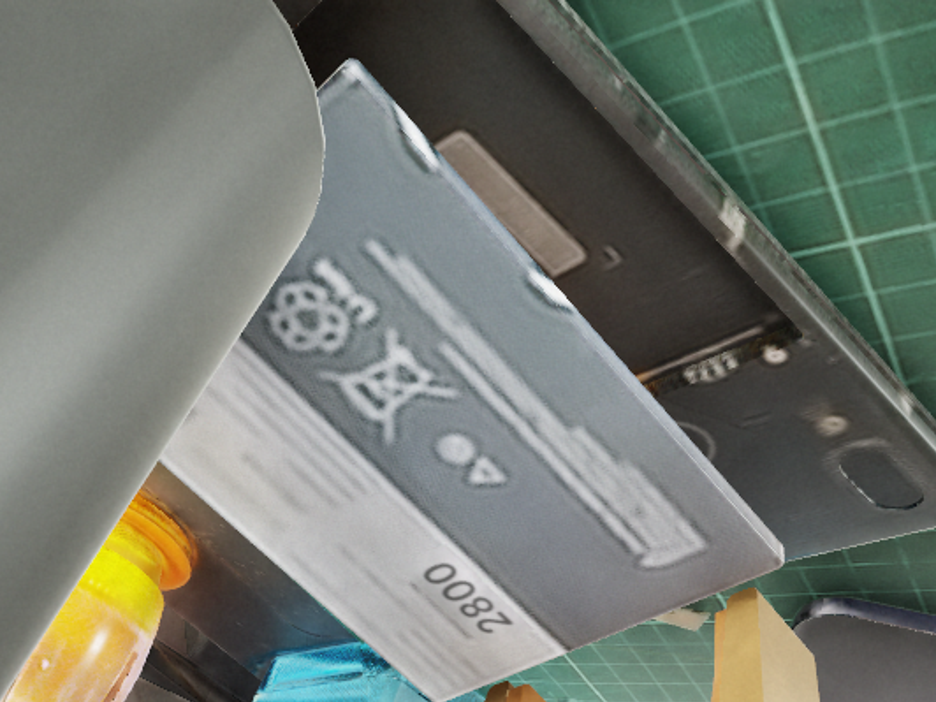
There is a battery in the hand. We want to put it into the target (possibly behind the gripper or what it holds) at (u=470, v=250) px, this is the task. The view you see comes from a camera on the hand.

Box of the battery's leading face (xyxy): [50, 52, 788, 687]
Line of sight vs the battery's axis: 42 degrees
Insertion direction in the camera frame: [0.28, -0.77, 0.58]
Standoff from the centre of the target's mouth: 38.5 mm
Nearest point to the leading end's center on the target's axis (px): [396, 450]
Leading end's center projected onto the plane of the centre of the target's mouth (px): [481, 238]
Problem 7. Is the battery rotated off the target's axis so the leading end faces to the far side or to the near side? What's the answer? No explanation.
Far side
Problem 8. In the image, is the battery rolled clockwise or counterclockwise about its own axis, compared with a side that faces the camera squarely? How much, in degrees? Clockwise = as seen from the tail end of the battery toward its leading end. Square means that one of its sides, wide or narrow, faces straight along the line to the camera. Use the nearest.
Clockwise, 30 degrees
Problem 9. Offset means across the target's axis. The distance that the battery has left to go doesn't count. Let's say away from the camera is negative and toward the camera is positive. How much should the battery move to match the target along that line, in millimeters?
-3.0 mm
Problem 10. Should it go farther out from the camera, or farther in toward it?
Farther out from the camera, 3.0 mm.
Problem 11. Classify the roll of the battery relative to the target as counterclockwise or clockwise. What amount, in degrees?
Clockwise, 1 degree
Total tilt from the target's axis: 14 degrees
